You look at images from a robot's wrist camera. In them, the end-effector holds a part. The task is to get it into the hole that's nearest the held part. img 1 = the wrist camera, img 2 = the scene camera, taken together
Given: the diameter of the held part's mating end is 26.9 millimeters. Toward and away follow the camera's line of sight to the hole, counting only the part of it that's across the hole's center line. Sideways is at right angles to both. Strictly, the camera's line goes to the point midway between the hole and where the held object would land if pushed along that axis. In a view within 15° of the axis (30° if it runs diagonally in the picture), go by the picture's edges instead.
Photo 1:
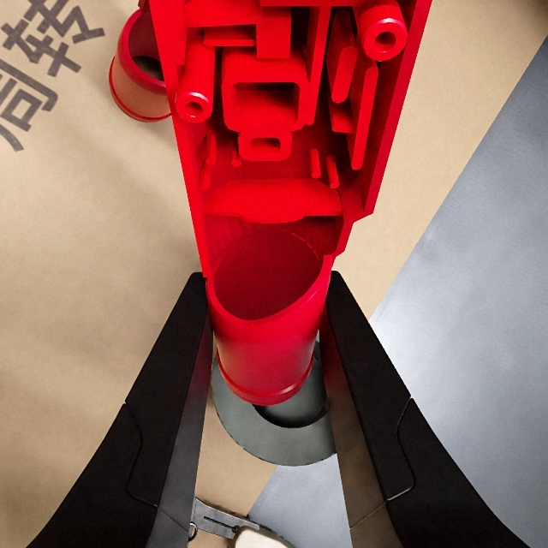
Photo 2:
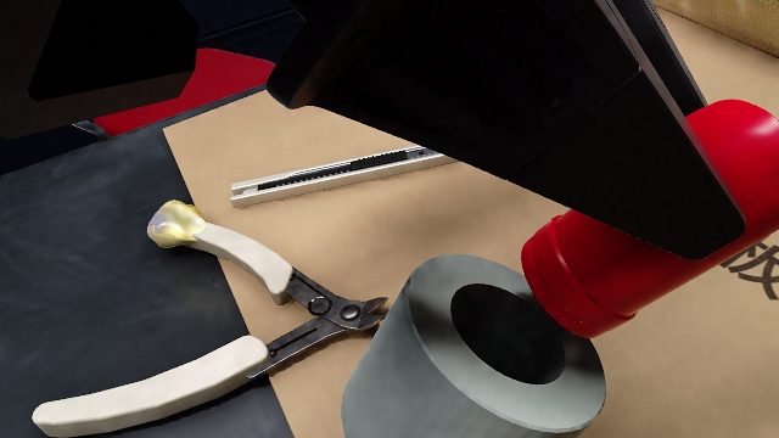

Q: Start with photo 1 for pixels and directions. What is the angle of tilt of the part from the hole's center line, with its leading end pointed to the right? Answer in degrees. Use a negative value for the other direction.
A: 0

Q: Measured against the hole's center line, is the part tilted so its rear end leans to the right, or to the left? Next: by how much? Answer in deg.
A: 0 deg

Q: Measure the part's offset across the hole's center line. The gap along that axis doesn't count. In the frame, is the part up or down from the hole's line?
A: It's up from the line in the frame.

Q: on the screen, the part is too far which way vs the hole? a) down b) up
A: b

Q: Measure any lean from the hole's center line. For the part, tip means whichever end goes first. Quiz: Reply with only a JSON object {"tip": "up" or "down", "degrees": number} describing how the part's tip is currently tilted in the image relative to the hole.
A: {"tip": "down", "degrees": 15}

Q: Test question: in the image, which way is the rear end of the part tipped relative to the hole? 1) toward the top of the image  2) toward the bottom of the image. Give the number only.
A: 1
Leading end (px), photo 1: (265, 362)
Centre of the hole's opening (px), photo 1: (292, 379)
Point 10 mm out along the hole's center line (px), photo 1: (293, 376)
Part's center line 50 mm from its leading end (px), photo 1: (266, 269)
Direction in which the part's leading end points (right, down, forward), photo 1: [-0.02, 0.53, 0.85]
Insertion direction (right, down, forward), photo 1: [-0.01, 0.30, 0.95]
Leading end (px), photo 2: (561, 287)
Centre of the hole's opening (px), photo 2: (508, 330)
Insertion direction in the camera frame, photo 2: [-0.40, 0.75, 0.53]
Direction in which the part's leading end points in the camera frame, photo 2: [-0.58, 0.57, 0.57]
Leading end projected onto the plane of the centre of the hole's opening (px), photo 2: (532, 323)
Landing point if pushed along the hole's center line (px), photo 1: (265, 367)

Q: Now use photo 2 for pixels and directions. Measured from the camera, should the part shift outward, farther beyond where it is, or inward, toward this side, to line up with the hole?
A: Inward
